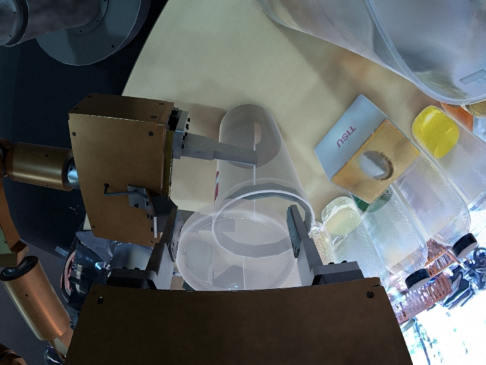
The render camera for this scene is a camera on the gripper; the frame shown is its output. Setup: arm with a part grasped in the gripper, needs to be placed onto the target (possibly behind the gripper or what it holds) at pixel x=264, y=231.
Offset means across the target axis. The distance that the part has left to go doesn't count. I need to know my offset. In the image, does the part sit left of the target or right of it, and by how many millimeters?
Left of it, 26.0 mm
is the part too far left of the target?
yes
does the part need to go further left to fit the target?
no
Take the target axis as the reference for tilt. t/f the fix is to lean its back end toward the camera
false
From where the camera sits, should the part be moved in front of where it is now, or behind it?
behind
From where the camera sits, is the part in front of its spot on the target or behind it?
in front
